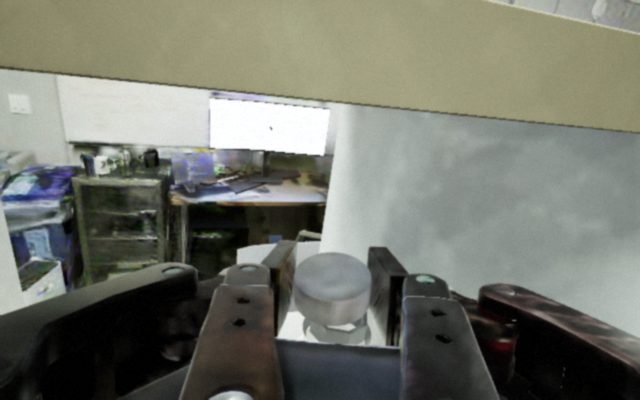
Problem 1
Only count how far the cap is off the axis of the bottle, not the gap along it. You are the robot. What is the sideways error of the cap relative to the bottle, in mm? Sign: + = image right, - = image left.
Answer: -4 mm

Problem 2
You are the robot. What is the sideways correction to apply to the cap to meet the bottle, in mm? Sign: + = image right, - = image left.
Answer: +4 mm

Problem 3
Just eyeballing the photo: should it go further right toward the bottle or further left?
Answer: It should go further right.

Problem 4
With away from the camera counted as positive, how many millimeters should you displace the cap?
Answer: 3 mm

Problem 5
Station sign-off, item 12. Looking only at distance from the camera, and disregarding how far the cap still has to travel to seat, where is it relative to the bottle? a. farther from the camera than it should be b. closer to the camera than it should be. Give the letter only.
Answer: b

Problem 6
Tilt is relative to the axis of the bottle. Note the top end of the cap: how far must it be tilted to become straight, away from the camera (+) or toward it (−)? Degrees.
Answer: 6°

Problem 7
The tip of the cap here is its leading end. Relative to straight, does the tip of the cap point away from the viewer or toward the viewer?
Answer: away

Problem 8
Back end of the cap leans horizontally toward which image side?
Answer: Left

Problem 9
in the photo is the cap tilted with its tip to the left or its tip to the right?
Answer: right

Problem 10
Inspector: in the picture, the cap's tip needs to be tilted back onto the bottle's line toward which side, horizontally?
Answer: Left
